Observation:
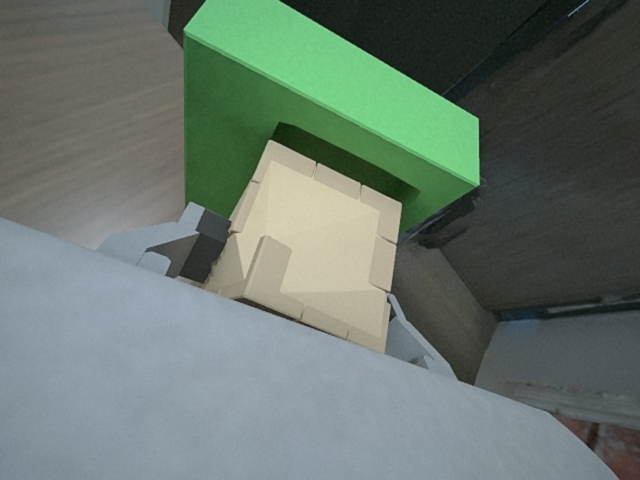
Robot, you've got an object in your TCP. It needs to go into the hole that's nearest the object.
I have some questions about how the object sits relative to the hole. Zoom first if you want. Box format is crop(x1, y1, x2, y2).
crop(210, 50, 590, 430)
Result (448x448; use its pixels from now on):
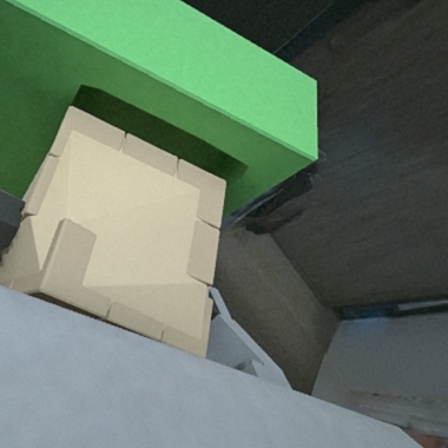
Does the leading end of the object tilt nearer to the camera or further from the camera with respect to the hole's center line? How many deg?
Nearer, 1°
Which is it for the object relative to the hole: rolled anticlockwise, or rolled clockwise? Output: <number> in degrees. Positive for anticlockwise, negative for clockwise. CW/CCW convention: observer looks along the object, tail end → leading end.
-1
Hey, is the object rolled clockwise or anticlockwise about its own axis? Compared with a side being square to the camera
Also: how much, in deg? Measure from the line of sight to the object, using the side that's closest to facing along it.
Clockwise, 13°
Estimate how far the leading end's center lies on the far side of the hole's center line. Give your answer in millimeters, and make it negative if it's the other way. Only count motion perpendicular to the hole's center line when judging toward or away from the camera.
4.4
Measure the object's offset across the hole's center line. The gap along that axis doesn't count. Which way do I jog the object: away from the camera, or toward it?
toward
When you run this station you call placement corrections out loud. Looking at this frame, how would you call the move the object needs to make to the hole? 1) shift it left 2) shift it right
2
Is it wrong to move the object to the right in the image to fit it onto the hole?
No
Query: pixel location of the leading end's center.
(120, 183)
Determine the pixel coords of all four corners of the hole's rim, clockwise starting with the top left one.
(77, 77), (256, 166), (167, 231), (41, 179)
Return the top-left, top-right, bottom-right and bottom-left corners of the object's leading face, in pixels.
(70, 103), (227, 180), (152, 234), (37, 186)
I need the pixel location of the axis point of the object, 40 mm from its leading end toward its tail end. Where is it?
(90, 285)
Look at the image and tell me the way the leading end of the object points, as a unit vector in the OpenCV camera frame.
[0.23, -0.86, 0.45]
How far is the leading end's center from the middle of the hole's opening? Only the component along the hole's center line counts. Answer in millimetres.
2.8 mm
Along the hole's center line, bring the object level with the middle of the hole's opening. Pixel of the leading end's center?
(122, 177)
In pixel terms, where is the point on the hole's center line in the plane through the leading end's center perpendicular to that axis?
(132, 179)
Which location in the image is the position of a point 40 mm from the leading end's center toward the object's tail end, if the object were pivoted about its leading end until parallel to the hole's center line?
(91, 285)
